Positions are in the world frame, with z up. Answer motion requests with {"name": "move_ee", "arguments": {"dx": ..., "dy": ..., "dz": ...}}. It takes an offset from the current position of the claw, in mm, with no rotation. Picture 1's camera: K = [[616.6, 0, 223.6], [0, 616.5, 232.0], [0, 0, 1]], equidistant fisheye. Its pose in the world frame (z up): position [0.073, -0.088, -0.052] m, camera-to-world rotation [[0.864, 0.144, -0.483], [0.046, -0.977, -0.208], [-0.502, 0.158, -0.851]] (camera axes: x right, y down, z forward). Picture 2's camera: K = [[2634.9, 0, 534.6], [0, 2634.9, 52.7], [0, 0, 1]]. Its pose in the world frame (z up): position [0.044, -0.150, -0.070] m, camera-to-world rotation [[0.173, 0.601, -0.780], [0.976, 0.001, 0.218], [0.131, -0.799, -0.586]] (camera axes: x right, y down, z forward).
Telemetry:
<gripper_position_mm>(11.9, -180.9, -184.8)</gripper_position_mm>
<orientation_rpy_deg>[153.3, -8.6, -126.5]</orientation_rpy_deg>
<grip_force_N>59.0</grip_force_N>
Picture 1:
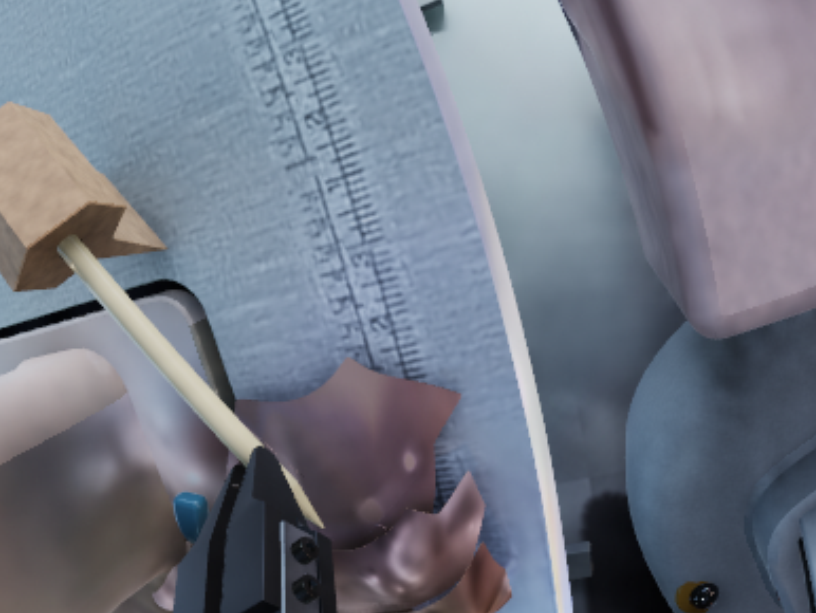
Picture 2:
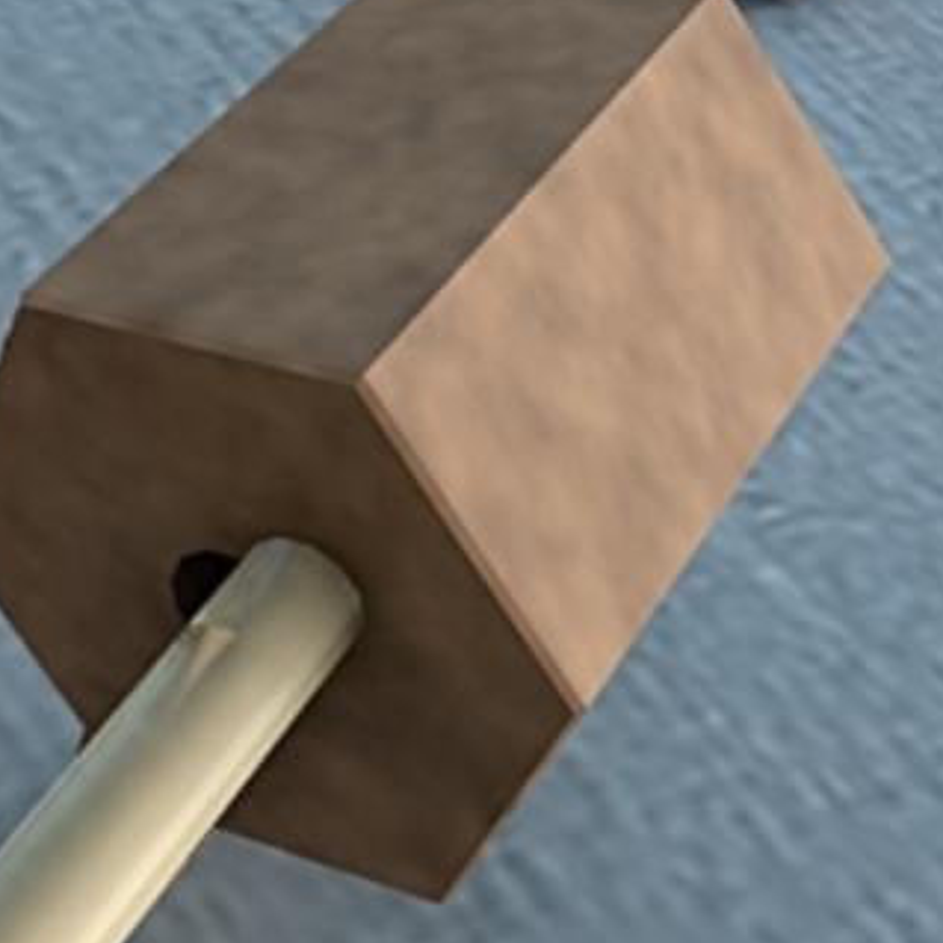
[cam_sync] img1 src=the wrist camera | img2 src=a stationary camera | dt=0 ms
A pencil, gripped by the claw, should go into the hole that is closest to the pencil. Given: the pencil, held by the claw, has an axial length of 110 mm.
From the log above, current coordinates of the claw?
(11.9, -180.9, -184.8)
